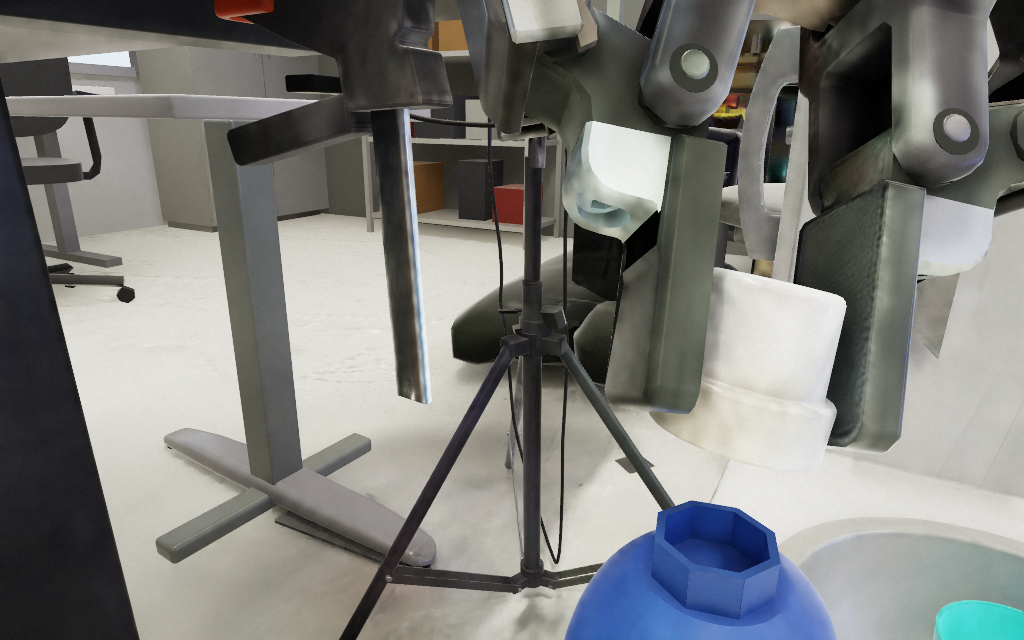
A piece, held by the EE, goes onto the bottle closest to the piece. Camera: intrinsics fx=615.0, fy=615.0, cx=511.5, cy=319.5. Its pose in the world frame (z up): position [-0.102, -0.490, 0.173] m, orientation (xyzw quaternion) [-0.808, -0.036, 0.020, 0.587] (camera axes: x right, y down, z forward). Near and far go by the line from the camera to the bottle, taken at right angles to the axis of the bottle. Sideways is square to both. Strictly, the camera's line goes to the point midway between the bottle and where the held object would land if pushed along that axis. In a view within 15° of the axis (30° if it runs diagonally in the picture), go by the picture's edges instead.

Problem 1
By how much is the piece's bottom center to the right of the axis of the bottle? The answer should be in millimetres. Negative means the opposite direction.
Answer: 0
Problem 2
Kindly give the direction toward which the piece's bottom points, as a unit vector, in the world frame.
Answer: [-0.19, -0.16, -0.97]
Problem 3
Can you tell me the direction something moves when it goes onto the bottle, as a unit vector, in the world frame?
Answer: [0.00, 0.00, -1.00]
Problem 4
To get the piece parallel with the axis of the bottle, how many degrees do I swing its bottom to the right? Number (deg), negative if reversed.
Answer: 7.8
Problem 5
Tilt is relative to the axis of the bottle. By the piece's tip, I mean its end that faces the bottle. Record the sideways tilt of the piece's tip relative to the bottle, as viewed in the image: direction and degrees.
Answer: Left, 7.8°
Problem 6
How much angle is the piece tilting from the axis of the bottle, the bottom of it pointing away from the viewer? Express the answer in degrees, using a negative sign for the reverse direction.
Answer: -12.0
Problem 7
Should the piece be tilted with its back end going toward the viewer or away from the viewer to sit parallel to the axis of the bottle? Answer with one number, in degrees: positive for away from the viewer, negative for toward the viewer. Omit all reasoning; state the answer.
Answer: -12.0
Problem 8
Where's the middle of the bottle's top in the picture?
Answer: (715, 535)
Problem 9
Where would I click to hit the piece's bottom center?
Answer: (729, 435)
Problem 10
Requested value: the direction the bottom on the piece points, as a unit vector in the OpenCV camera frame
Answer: [-0.21, 0.96, 0.17]
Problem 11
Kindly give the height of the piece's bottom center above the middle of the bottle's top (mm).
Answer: 18
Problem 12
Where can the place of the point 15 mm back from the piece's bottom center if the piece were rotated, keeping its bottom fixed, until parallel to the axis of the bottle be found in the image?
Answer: (742, 340)
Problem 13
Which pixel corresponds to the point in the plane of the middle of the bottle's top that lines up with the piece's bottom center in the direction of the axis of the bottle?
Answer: (716, 536)
